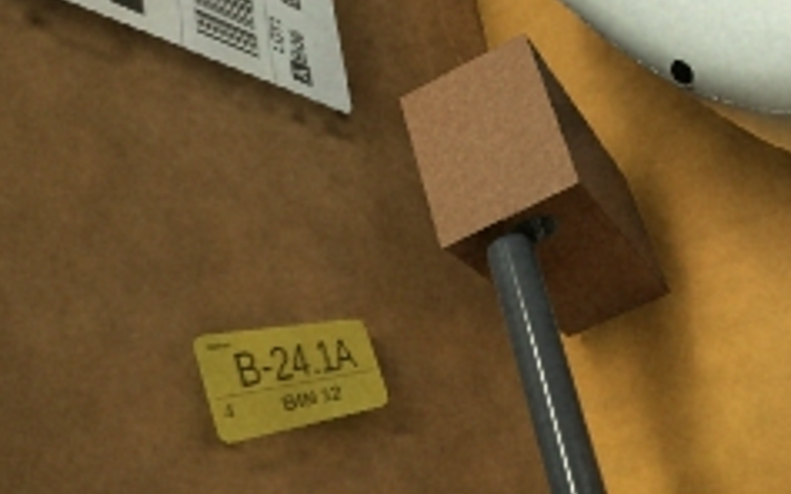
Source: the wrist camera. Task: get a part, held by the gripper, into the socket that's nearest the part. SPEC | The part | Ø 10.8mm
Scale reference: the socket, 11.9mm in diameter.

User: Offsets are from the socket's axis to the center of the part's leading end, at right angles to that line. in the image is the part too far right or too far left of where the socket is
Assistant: too far left
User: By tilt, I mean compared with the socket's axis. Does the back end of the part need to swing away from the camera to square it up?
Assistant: Yes
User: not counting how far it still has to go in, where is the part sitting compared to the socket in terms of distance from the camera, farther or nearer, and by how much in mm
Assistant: nearer, 2.5 mm
